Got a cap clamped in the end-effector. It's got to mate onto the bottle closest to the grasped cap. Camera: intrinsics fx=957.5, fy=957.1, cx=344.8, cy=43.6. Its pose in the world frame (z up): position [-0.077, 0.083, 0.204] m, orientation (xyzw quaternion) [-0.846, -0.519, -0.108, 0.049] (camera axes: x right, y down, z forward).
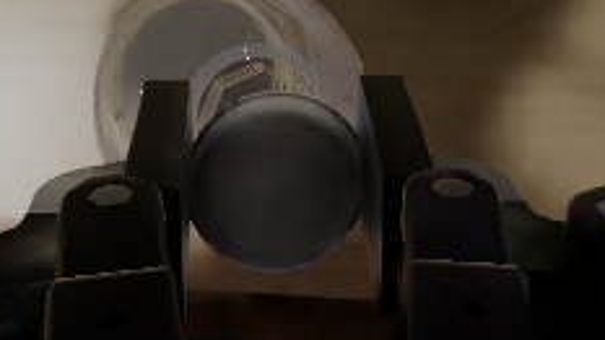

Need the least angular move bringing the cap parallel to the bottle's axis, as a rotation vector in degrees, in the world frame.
[-6, 5, 0]
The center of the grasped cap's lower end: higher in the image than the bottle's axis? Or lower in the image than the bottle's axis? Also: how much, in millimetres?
5 mm lower
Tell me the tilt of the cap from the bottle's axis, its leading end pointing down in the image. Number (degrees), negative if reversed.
1
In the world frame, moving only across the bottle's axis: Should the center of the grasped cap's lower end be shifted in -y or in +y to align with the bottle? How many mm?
4 mm +y
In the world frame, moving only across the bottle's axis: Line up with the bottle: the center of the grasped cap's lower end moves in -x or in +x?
-x
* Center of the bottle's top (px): (263, 126)
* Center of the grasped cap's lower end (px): (277, 177)
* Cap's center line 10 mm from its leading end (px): (279, 186)
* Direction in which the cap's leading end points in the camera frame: [-0.10, 0.00, 0.99]
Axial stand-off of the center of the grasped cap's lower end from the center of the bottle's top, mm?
Can't tell exactly when looking along the axis: about 27 to 47 mm. A side view would settle it.
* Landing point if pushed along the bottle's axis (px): (250, 150)
